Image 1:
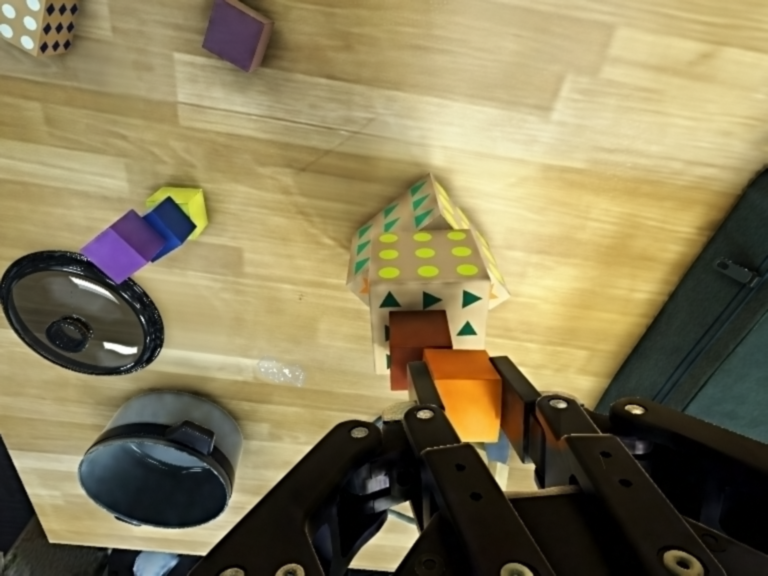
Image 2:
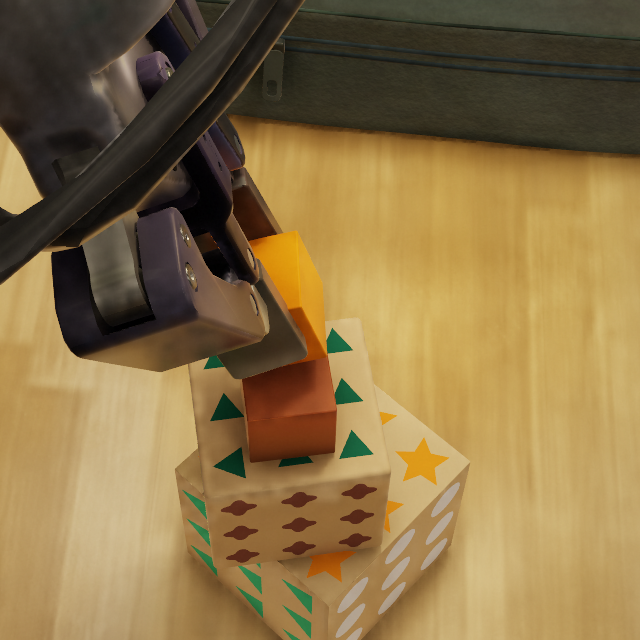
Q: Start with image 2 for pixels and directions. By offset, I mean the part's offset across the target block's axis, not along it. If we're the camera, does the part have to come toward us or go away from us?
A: toward us

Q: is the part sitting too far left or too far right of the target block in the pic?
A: too far left

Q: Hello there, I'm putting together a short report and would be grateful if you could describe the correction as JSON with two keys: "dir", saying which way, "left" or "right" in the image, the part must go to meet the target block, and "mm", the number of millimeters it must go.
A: {"dir": "right", "mm": 1.3}

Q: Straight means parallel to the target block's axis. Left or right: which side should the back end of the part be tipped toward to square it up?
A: Right

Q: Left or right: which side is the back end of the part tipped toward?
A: Left

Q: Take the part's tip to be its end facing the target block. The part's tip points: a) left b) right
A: b

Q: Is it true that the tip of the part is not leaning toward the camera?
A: No

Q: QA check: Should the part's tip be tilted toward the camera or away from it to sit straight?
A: The tip should be tilted 2° away from the camera.

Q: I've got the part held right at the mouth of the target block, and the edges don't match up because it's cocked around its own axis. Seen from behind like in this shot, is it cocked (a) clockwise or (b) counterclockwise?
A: a

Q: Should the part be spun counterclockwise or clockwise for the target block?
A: Counterclockwise

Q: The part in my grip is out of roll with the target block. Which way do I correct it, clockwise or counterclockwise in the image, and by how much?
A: Counterclockwise, by 5°.
